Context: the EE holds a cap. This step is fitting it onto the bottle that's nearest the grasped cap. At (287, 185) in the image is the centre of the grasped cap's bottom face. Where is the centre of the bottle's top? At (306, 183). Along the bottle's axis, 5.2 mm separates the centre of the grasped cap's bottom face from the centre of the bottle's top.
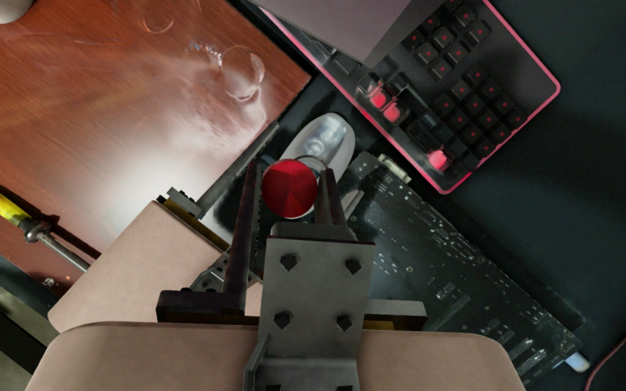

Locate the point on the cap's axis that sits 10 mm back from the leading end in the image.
(289, 188)
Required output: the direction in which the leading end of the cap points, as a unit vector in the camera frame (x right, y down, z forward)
[-0.12, -0.14, 0.98]
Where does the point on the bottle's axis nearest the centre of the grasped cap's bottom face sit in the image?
(305, 185)
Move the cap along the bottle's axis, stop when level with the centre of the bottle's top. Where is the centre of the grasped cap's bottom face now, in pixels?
(288, 184)
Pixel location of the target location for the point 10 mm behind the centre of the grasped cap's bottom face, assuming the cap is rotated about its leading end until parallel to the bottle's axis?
(286, 189)
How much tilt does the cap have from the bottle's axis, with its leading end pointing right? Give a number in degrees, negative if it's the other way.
-8.5
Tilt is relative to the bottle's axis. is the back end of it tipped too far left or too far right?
right
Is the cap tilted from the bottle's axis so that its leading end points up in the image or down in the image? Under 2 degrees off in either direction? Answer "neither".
down
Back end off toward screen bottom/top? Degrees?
Toward screen top, 4.0°
